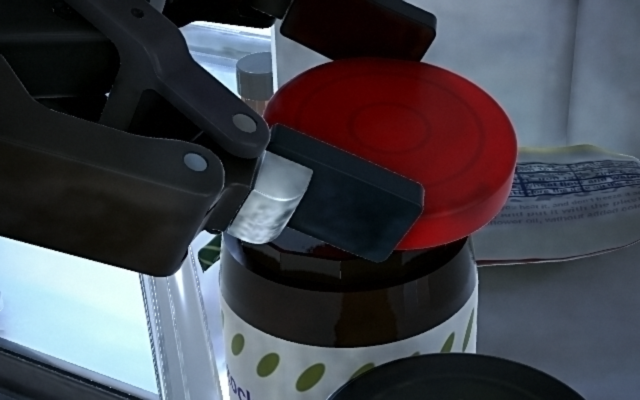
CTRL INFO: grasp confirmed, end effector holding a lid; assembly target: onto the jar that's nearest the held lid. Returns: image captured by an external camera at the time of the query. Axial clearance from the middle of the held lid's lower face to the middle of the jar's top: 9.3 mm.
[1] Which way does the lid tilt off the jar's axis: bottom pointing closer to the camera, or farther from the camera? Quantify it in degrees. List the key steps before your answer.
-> If it were straight, the lid would be seen about 61° from end-on
It's seen about 50° from end-on
Its tail end leans 61 - 50 = 11° closer to the camera, so its bottom points farther from the camera
So: farther, 11°
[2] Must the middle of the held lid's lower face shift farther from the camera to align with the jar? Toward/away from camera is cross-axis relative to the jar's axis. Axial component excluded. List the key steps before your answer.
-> Bottom at (385, 161), jar at (345, 197)
Gap along the axis ≈ 9.3 mm
Pushed straight on, it lands at (385, 193)
Its miss has a component of 3.6 px farther from the camera
Scale that way ≈ 2.02 px/mm
Offset = 3.6 / 2.02 = 1.8 mm
So: no
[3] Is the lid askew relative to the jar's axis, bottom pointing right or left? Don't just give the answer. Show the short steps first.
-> Bottom at (385, 161)
10 mm back along its center line: (389, 130)
If it were straight, that would be at (385, 126)
The difference has a component of 3.9 px right
At about 4.06 px/mm, that's 3.9 / 4.06 = 1.0 mm
Its tail end leans asin(1.0 / 10) = 6° that way, so its bottom points left
So: left
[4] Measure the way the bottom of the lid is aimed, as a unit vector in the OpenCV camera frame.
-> [-0.06, 0.74, 0.67]
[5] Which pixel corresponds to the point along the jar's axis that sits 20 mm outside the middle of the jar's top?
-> (343, 128)
